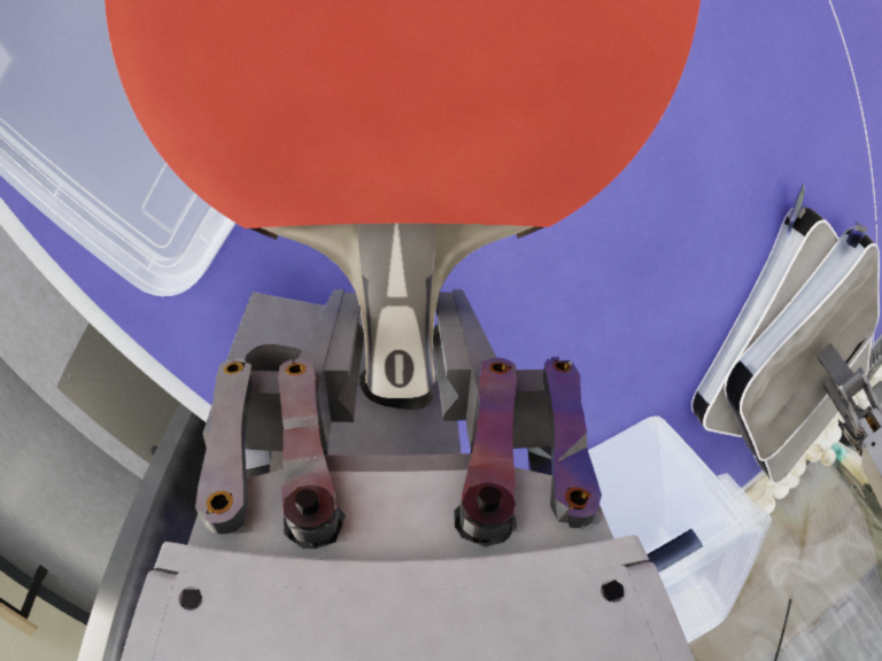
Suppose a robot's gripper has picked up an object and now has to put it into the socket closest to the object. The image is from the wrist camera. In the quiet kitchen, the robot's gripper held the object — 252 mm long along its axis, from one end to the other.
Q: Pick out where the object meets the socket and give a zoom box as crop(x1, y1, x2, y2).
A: crop(270, 120, 600, 450)
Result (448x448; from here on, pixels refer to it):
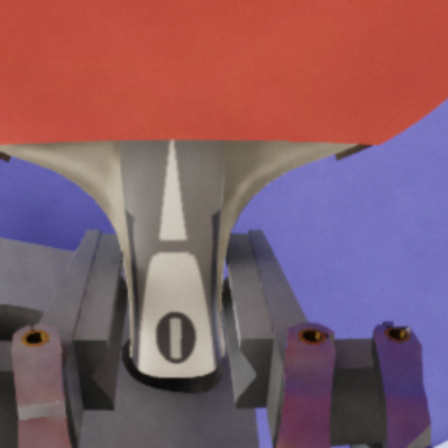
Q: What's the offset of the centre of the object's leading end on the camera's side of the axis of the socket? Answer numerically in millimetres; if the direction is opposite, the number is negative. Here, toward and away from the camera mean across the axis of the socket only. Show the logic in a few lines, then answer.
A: Leading end at (176, 350), socket at (173, 361)
Gap along the axis ≈ 6.4 mm
Pushed straight in, it lands at (172, 361)
Its miss has a component of 0.1 px towards the camera
Scale that way ≈ 2.01 px/mm
Offset = 0.1 / 2.01 = 0.0 mm
=> 0.0
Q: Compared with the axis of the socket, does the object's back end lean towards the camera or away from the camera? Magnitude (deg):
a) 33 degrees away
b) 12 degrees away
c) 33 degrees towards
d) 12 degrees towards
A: d
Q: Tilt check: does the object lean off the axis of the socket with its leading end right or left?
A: Right
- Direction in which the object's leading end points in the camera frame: [-0.06, 0.62, 0.78]
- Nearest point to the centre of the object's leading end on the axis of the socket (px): (177, 350)
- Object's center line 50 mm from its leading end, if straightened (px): (216, 249)
